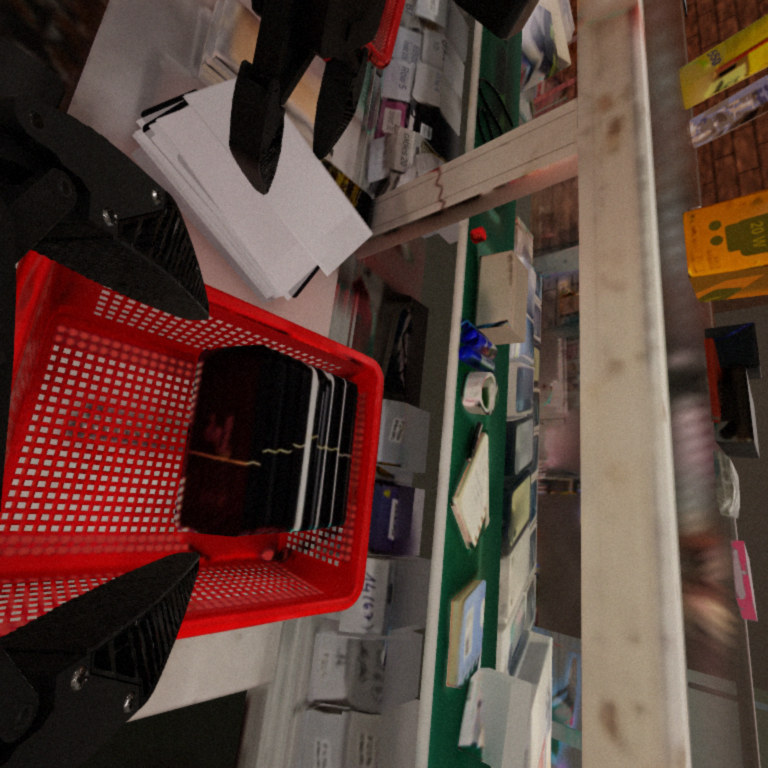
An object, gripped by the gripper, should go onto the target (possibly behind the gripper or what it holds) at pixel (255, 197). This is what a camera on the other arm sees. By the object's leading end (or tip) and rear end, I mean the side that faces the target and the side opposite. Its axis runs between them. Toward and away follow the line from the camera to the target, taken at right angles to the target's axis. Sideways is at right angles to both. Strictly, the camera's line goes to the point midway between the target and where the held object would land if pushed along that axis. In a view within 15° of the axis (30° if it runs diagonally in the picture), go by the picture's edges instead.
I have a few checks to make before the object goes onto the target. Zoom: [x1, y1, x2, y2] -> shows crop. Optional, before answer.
[50, 10, 400, 360]
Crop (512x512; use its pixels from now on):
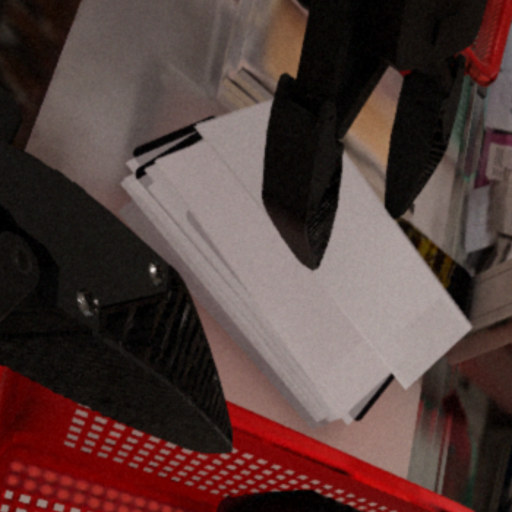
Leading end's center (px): (352, 241)
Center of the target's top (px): (301, 274)
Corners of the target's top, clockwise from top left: (154, 158), (259, 118), (407, 357), (340, 419)
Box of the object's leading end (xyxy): [194, 92, 471, 390]
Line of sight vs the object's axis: 48°
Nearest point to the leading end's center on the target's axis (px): (345, 244)
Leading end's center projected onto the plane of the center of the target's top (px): (307, 271)
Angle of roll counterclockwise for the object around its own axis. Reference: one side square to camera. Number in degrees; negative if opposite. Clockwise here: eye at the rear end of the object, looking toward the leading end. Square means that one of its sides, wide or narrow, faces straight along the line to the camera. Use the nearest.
-11
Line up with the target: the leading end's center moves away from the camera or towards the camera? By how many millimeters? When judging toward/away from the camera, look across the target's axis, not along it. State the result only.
Towards, 6.1 mm
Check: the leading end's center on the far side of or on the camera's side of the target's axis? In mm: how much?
Far side, 6.1 mm
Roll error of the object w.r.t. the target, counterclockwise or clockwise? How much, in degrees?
Clockwise, 1°
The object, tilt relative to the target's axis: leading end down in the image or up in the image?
Down
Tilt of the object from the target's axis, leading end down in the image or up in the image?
Down
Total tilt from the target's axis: 10°
